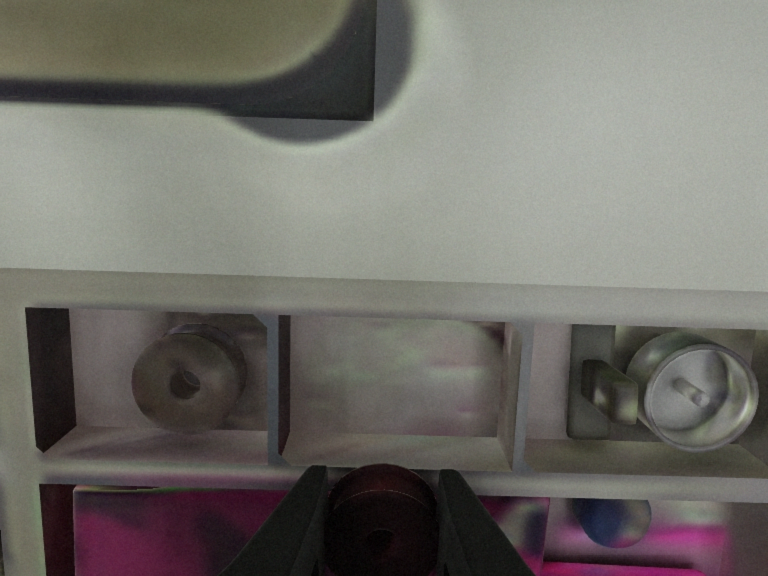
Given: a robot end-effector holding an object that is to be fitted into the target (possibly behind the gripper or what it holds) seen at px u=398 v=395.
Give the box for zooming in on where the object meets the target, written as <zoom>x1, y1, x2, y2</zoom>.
<zoom>170, 156, 590, 576</zoom>
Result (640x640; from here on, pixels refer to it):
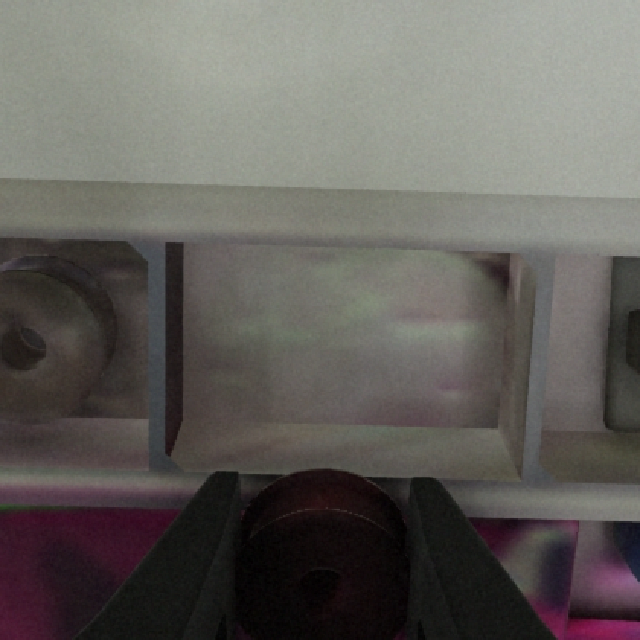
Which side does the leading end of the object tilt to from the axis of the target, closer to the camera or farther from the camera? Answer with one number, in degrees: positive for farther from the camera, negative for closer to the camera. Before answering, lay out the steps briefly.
Leading end at (322, 542)
10 mm back along its center line: (322, 601)
If it were straight, that would be at (322, 593)
The difference has a component of 8.6 px farther from the camera
At about 8.24 px/mm, that's 8.6 / 8.24 = 1.0 mm
Its rear end leans asin(1.0 / 10) = 6° that way, so its leading end points closer to the camera
So: -6
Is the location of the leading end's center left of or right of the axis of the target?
Left
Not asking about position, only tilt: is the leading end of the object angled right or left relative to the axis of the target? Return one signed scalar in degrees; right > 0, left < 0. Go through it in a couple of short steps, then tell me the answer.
Leading end at (322, 542)
10 mm back along its center line: (322, 601)
If it were straight, that would be at (322, 593)
The difference has a component of 1.1 px left
At about 9.14 px/mm, that's 1.1 / 9.14 = 0.1 mm
Its rear end leans asin(0.1 / 10) = 1° that way, so its leading end points right
So: 1
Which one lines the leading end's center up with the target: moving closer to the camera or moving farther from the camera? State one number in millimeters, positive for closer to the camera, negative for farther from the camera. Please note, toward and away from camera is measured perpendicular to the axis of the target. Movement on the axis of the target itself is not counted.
20.7
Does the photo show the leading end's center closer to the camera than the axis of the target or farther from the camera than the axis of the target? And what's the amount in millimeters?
20.7 mm farther
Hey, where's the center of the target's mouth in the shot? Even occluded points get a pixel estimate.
(347, 364)
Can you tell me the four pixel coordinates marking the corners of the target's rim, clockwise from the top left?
(164, 241), (539, 252), (521, 481), (164, 472)
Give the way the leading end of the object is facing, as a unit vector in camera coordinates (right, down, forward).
[0.00, -0.29, 0.96]
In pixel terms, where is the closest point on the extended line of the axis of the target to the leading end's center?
(349, 378)
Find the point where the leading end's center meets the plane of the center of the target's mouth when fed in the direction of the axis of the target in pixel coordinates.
(322, 523)
